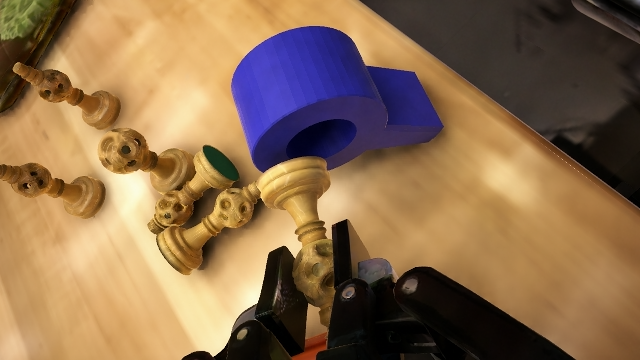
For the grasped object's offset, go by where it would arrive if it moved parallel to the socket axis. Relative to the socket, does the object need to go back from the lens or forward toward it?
Forward toward the lens, 2.1 mm.
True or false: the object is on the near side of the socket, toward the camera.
False
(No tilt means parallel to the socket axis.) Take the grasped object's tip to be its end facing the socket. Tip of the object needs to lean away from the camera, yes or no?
Yes
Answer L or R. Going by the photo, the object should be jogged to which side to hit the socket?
R
